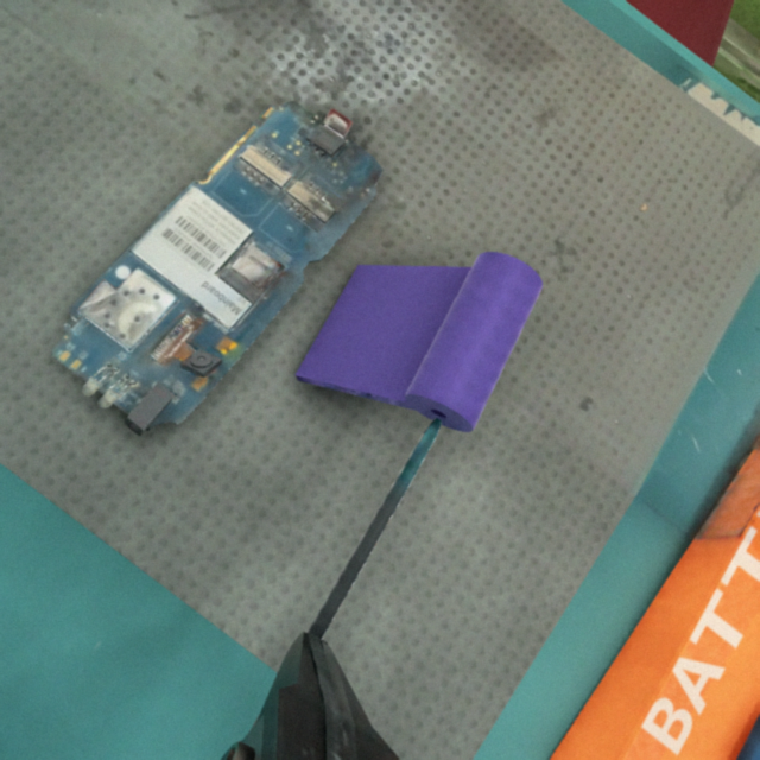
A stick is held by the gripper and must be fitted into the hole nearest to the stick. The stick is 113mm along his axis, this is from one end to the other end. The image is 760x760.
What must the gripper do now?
Swing the stick's tail end 3.1° right and 4.5° to the far side, pivoting on its leading end. Shift the stick 0.7 mm left and 3.8 mm to the near side. Then guide it straight in.
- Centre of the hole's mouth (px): (438, 413)
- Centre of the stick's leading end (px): (438, 420)
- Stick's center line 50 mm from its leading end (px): (338, 593)
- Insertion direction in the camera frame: [0.46, -0.85, 0.26]
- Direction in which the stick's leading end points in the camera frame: [0.50, -0.80, 0.33]
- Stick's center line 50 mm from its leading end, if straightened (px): (348, 599)
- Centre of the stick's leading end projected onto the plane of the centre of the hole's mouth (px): (439, 418)
